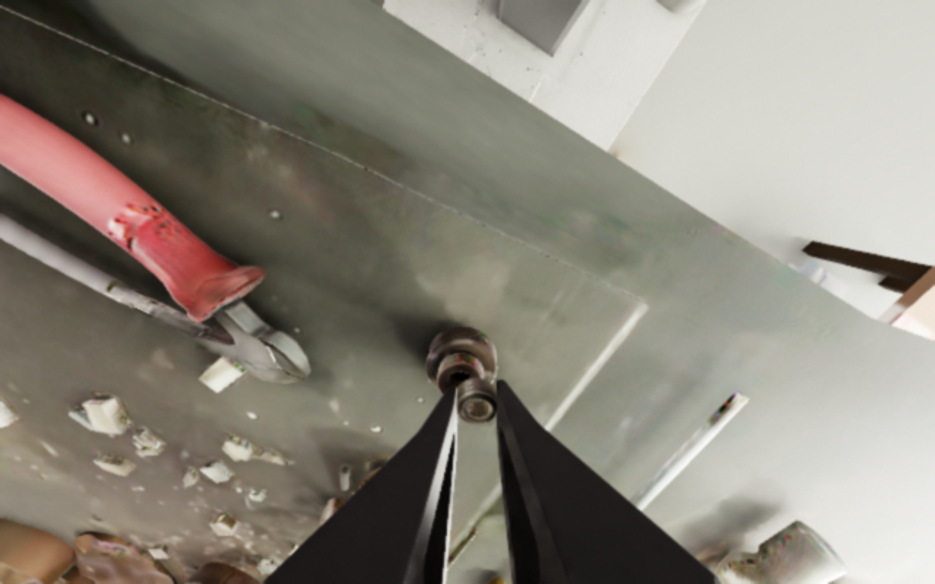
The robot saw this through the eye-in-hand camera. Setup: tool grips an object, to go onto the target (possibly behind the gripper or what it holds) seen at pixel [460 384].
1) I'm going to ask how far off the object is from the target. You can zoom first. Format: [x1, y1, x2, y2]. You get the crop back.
[430, 320, 580, 470]
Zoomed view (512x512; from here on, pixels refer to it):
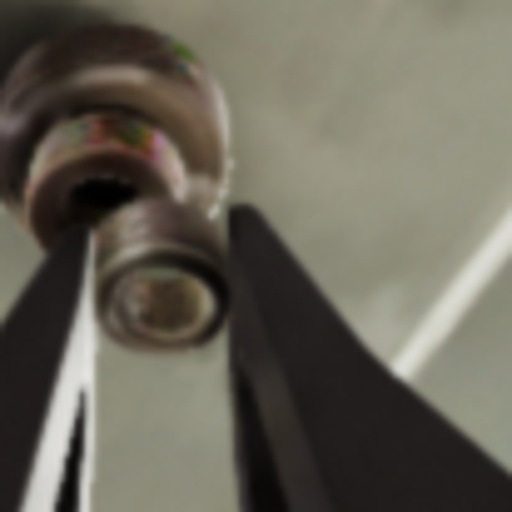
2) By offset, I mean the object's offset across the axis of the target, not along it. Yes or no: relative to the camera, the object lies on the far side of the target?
Yes
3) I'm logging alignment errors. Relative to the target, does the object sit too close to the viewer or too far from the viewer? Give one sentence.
It sits too far from the viewer.
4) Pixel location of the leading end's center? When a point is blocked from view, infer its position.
(160, 248)
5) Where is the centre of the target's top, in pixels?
(104, 218)
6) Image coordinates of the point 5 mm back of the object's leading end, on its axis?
(160, 280)
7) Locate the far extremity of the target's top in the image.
(103, 282)
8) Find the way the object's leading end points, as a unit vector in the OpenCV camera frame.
[0.02, -0.41, 0.91]
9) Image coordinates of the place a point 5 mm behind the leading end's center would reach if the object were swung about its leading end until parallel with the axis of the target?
(160, 279)
